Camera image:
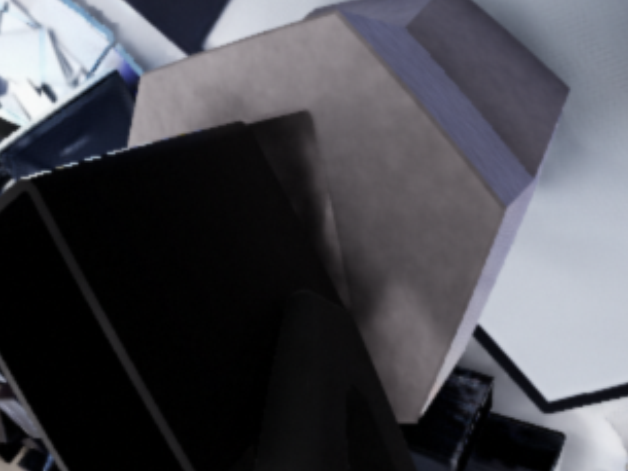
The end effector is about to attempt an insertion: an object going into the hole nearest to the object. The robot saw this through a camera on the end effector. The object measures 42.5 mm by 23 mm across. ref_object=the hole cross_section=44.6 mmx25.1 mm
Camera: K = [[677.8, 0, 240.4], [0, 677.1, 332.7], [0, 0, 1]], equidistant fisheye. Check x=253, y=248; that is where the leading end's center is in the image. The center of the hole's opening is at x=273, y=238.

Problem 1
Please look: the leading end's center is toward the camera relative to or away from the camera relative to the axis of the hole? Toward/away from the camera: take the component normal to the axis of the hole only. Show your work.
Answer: Leading end at x=253, y=248, hole at x=273, y=238
Gap along the axis ≈ 3.0 mm
Pushed straight in, it lands at x=261, y=245
Its miss has a component of 13.5 px away from the camera
Scale that way ≈ 4.69 px/mm
Offset = 13.5 / 4.69 = 2.9 mm
Answer: away
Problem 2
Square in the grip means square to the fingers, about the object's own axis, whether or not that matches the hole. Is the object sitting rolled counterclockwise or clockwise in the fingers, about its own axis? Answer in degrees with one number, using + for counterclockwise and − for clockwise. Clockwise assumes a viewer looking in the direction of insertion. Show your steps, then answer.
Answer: Across its leading end, its midline runs from x=197, y=145 to x=308, y=351
Square in the fingers, that would run from x=205, y=140 to x=299, y=354
So it's rolled about 5° counterclockwise
Answer: 5
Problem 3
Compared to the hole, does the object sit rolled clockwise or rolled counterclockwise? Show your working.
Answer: Across its leading end, its midline runs from x=197, y=145 to x=308, y=351
Matched to the hole, that would run from x=223, y=134 to x=281, y=357
So it's rolled about 16° counterclockwise
Answer: counterclockwise
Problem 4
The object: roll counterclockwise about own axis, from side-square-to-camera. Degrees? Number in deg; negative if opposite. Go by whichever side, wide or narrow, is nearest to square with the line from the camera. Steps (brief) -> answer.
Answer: Across its leading end, its midline runs from x=197, y=145 to x=308, y=351
Square to the camera, that would run from x=192, y=148 to x=313, y=349
So it's rolled about 3° clockwise
Answer: -3
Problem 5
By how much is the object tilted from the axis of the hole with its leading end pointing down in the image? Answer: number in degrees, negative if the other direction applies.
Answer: -4
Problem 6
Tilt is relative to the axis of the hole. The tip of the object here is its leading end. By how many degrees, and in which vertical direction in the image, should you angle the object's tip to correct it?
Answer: 4° down
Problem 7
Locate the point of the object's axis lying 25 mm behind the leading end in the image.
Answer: x=176, y=295
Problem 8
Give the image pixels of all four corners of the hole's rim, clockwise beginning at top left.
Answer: x=190, y=133, x=308, y=102, x=359, y=351, x=242, y=356
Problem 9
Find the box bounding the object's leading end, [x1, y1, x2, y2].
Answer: [154, 114, 360, 369]
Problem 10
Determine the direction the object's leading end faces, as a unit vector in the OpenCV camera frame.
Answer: [0.48, -0.38, 0.79]
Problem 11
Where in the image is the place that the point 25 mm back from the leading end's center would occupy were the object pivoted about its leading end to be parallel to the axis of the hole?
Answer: x=171, y=286
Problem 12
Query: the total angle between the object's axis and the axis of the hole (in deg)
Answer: 4
